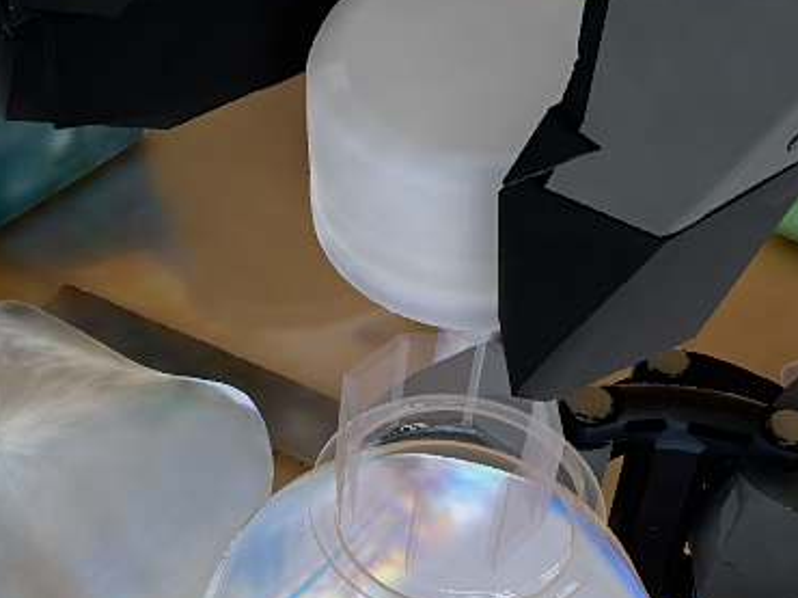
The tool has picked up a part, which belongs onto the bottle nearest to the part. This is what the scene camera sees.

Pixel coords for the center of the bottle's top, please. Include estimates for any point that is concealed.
(453, 408)
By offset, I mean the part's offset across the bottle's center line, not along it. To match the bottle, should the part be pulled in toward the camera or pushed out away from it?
Pushed out
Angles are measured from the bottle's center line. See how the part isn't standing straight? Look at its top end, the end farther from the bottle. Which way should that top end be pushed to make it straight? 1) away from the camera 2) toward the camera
1
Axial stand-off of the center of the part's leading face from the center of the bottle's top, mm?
30.5 mm
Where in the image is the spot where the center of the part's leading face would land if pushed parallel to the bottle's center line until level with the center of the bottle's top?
(440, 436)
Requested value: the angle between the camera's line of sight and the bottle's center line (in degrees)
45 deg
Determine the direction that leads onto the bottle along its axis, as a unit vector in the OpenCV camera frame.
[-0.14, 0.66, 0.74]
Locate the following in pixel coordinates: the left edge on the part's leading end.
(314, 187)
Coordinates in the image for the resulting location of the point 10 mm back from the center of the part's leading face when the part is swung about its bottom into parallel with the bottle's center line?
(494, 113)
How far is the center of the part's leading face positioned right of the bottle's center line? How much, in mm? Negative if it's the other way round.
-0.8
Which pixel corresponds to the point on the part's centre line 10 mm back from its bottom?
(481, 122)
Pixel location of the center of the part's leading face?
(478, 205)
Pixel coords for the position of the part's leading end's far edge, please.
(496, 91)
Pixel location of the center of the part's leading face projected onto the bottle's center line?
(493, 177)
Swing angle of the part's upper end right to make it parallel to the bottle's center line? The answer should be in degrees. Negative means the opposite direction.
5
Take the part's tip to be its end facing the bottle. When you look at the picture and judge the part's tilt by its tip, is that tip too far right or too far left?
The tip is too far right.
